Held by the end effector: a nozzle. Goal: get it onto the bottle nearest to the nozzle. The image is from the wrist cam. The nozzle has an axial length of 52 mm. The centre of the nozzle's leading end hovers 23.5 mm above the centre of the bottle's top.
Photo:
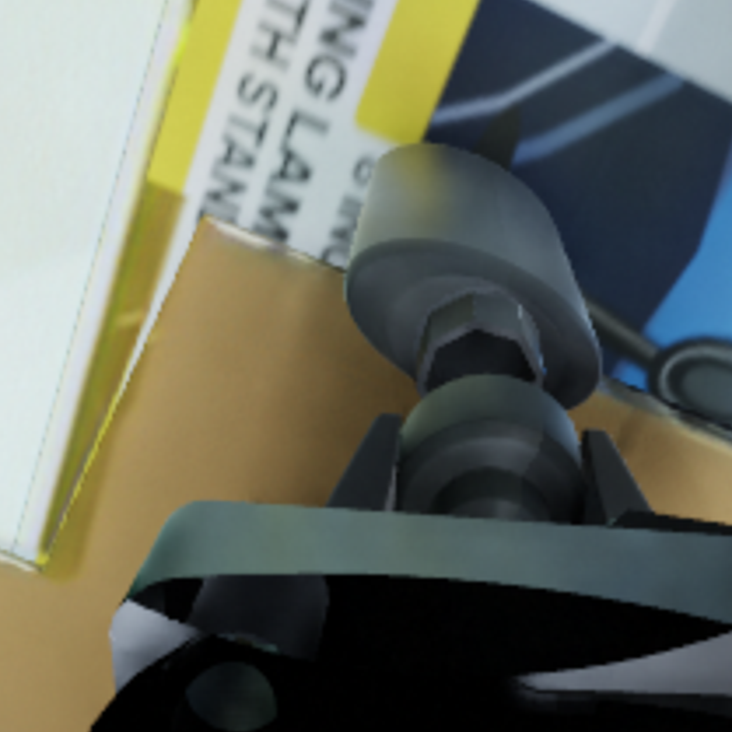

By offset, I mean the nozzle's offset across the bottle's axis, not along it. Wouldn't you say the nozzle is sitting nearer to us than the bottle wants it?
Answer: No
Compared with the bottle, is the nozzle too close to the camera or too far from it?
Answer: Too far
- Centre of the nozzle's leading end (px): [488, 457]
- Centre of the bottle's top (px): [480, 382]
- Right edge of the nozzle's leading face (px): [579, 451]
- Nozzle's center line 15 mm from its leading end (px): [489, 510]
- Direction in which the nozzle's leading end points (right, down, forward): [-0.01, -0.51, 0.86]
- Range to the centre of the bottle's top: 17.1 cm
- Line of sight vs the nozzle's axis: 27°
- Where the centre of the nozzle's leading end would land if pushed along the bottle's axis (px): [482, 390]
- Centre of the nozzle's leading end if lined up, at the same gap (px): [485, 448]
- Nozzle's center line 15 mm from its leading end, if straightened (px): [492, 511]
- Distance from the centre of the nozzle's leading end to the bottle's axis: 2 mm
